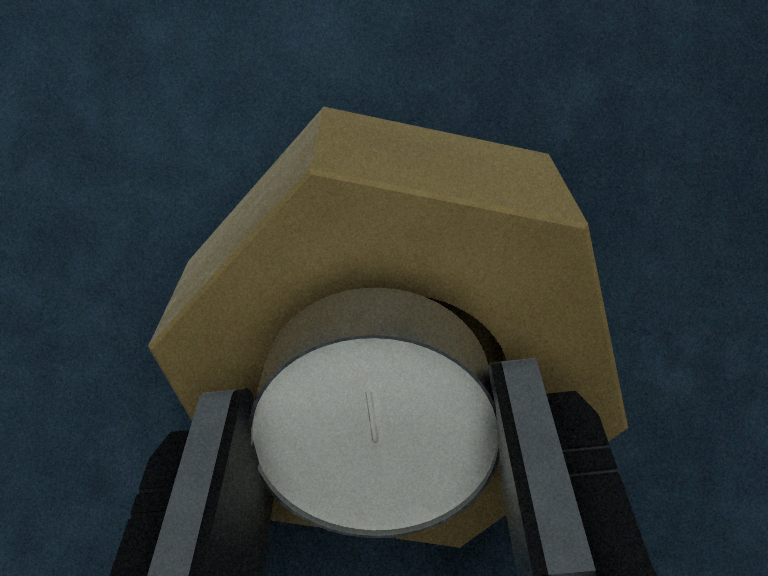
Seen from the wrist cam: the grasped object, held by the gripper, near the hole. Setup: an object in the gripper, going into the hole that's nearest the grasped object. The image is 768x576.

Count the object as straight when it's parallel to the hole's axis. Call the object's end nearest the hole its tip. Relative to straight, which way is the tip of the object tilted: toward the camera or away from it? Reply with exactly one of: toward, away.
away

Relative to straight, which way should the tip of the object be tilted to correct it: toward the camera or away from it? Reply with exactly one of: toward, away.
toward

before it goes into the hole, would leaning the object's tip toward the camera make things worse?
no

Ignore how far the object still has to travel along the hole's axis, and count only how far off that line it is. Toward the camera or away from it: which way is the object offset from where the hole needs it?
Toward

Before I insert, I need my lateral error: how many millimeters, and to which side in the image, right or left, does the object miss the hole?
3.5 mm, left

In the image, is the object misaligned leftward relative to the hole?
Yes
